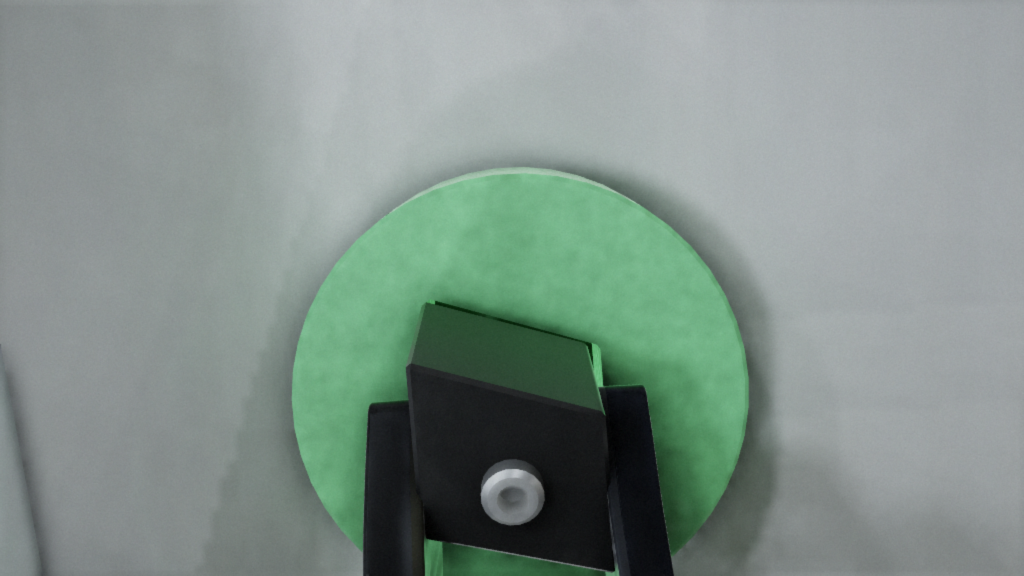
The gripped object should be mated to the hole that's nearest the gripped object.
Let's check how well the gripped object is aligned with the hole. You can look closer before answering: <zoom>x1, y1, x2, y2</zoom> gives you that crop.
<zoom>360, 116, 820, 576</zoom>
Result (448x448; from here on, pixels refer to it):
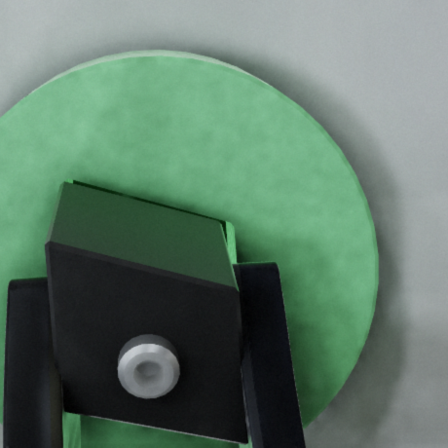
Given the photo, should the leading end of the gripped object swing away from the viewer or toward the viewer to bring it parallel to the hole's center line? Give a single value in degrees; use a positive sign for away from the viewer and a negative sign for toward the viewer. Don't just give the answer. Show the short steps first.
Leading end at (149, 270)
20 mm back along its center line: (151, 331)
If it were straight, that would be at (150, 314)
The difference has a component of 17.2 px away from the viewer
At about 7.04 px/mm, that's 17.2 / 7.04 = 2.4 mm
Its back end leans asin(2.4 / 20) = 7° that way, so its leading end points toward the viewer
Answer: 7
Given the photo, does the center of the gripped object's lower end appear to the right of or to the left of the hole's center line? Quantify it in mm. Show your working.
Leading end at (149, 270), hole at (156, 280)
Gap along the axis ≈ 2.6 mm
Pushed straight in, it lands at (148, 265)
Its miss has a component of 7.0 px to the left
Scale that way ≈ 6.23 px/mm
Offset = 7.0 / 6.23 = 1.1 mm
Answer: Left, 1.1 mm
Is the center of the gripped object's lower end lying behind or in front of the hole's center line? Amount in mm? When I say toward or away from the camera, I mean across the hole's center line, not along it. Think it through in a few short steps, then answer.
Leading end at (149, 270), hole at (156, 280)
Gap along the axis ≈ 2.6 mm
Pushed straight in, it lands at (148, 265)
Its miss has a component of 15.6 px toward the viewer
Scale that way ≈ 5.99 px/mm
Offset = 15.6 / 5.99 = 2.6 mm
Answer: In front, 2.6 mm
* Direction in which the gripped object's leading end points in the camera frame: [-0.01, -0.30, 0.95]
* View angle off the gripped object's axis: 24°
